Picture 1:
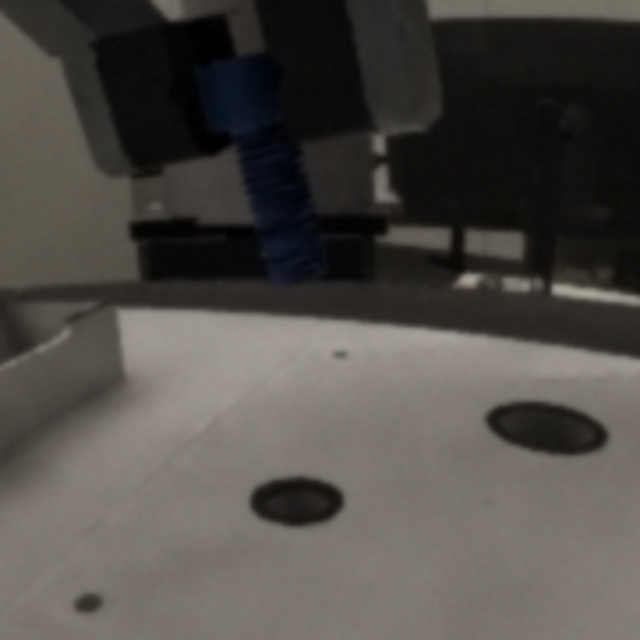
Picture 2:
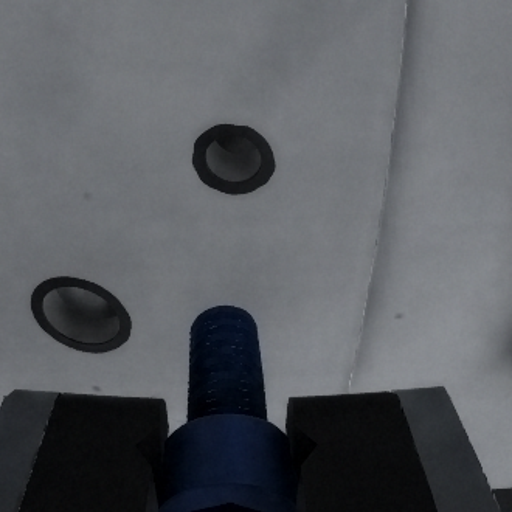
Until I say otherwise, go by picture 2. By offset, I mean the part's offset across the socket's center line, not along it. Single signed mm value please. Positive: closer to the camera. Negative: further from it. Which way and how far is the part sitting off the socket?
-7.0
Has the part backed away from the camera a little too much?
Yes
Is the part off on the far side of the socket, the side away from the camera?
Yes
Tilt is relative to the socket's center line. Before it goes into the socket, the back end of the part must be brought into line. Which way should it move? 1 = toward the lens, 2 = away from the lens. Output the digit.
2
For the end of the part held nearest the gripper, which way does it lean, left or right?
right
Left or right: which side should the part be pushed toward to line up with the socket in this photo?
left
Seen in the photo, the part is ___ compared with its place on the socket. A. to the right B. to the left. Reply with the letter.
A
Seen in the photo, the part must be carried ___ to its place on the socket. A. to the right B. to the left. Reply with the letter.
B
